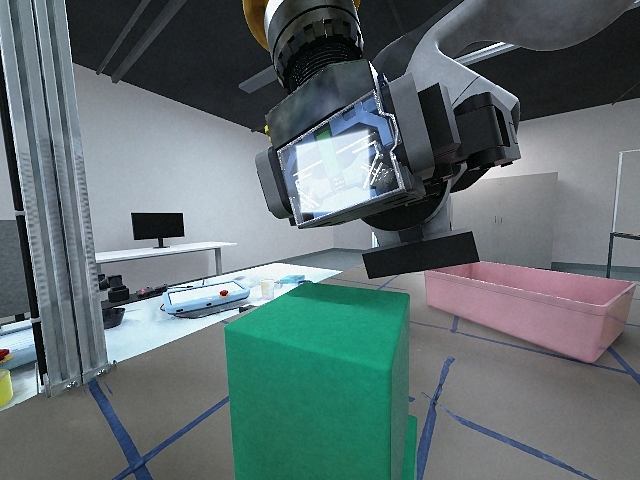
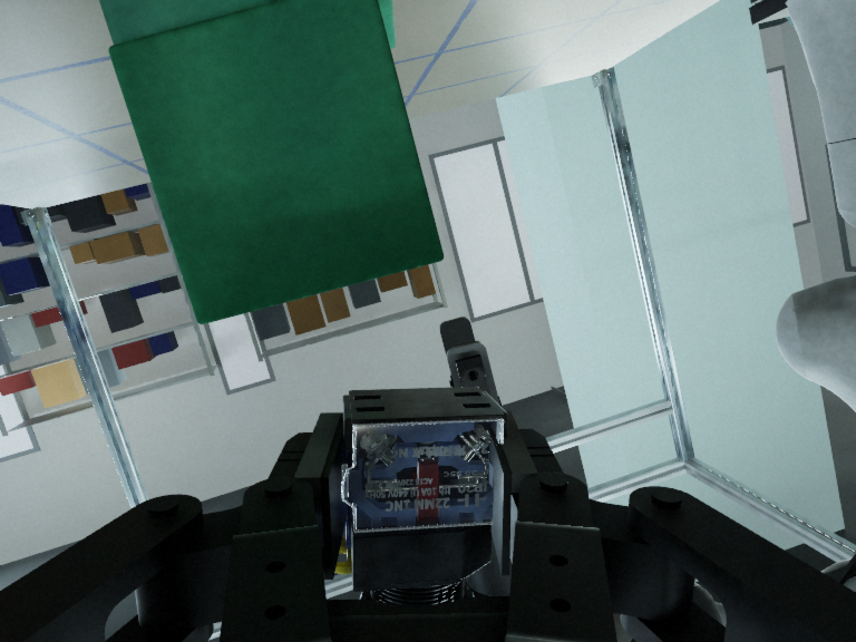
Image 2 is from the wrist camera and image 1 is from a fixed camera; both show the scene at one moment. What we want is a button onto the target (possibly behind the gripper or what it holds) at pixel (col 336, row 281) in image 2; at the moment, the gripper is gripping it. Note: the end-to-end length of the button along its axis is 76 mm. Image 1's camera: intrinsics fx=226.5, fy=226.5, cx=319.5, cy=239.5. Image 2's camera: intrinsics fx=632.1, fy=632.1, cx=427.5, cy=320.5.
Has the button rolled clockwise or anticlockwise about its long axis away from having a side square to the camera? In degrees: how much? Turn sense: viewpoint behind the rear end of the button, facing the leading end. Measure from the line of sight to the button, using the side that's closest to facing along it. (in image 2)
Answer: 8° clockwise
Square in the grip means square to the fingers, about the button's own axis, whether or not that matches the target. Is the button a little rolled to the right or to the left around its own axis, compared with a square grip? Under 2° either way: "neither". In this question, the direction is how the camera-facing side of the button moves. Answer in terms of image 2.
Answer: Right
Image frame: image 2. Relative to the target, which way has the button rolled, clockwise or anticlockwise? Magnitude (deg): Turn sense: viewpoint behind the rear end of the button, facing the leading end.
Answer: 7° clockwise
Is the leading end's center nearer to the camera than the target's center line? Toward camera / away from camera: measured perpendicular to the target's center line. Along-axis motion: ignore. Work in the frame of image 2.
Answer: Yes
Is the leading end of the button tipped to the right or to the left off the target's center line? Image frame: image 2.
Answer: Right
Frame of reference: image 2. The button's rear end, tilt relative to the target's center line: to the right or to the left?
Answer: Left
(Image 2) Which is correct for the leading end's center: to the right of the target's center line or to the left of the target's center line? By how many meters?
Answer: 0.0109 m right
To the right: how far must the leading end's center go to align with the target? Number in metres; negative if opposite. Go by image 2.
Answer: -0.0109
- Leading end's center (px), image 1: (362, 213)
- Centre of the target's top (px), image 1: (330, 306)
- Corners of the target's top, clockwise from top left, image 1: (221, 325), (305, 281), (410, 292), (391, 368)
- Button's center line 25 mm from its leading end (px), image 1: (341, 137)
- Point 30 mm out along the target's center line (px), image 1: (328, 218)
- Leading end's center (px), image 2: (421, 401)
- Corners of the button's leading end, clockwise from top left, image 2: (342, 389), (482, 385), (512, 414), (344, 420)
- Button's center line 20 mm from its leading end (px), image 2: (420, 485)
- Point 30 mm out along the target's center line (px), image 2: (373, 408)
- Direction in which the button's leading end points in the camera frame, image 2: [0.01, -0.99, -0.13]
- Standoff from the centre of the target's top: 0.0312 m
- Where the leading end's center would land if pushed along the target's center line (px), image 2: (384, 268)
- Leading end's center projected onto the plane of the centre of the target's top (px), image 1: (362, 310)
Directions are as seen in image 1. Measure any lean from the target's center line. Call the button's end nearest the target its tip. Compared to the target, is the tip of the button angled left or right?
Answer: Right.
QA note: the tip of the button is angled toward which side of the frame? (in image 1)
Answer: Right
